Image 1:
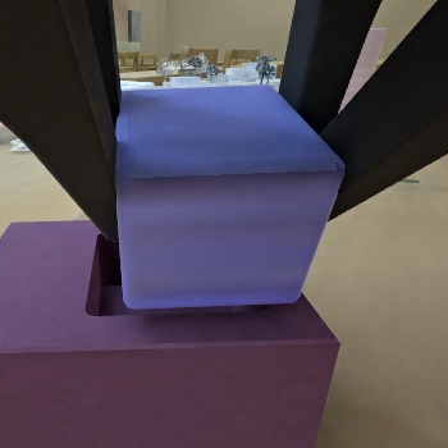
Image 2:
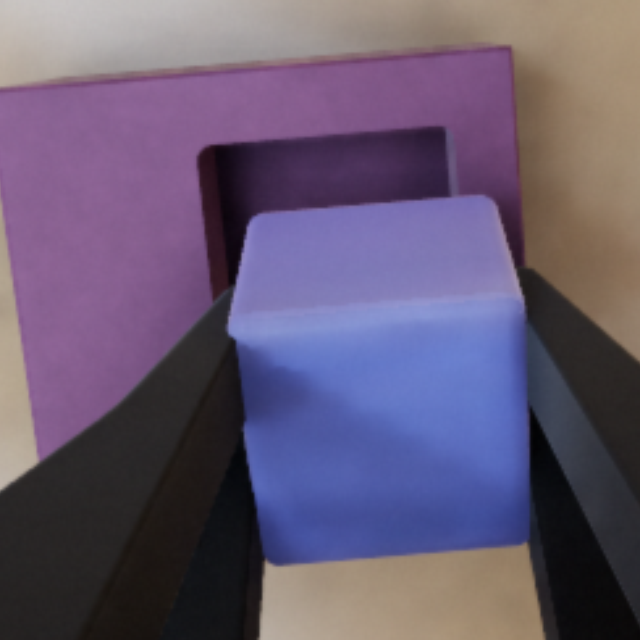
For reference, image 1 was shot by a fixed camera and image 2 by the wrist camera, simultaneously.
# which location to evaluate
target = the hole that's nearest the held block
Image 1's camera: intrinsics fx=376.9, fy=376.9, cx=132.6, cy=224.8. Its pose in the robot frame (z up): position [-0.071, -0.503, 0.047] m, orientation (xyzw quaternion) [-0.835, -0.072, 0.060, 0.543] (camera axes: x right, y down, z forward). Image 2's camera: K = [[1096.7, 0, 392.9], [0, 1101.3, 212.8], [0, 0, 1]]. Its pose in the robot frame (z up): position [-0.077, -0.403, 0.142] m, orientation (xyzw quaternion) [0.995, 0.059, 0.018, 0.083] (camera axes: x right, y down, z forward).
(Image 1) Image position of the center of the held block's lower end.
[197, 248]
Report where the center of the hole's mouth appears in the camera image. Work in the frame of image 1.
[167, 264]
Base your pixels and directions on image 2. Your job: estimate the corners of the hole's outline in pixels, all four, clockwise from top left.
[195, 146], [453, 124], [472, 386], [224, 408]
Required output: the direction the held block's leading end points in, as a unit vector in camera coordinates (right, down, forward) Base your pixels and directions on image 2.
[-0.03, -0.41, 0.91]
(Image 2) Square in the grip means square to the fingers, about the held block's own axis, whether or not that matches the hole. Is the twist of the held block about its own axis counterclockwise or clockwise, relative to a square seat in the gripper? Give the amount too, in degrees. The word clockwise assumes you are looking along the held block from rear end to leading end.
Counterclockwise, 1°
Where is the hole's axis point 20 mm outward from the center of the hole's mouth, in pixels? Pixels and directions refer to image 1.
[169, 172]
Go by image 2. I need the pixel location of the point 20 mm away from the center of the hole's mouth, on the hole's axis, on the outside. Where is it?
[332, 309]
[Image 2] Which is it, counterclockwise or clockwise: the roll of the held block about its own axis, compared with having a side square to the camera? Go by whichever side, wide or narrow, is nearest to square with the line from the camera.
Counterclockwise
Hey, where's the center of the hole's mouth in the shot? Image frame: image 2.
[336, 269]
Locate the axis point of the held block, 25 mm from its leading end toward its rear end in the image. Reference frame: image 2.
[387, 437]
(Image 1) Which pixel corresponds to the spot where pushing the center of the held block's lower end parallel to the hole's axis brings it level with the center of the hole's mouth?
[195, 275]
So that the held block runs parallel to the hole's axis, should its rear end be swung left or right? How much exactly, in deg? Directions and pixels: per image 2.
0°
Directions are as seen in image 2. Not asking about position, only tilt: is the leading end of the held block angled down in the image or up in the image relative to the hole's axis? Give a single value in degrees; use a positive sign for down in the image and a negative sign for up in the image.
-15
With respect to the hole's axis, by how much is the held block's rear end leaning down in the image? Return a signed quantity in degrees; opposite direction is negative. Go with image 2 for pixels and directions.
15
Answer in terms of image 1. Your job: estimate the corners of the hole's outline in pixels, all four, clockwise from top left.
[97, 232], [224, 229], [271, 311], [83, 316]
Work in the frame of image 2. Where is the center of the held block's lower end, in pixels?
[381, 313]
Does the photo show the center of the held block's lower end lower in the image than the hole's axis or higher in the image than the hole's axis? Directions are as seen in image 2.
Lower
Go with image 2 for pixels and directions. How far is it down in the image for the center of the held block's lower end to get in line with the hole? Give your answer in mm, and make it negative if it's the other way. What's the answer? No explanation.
-4.2
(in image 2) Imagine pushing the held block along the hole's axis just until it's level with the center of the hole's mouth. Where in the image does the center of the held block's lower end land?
[380, 301]
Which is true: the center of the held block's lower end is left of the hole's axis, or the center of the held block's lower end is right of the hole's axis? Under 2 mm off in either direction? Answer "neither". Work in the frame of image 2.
Right
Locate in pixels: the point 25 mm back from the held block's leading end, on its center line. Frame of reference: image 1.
[209, 125]
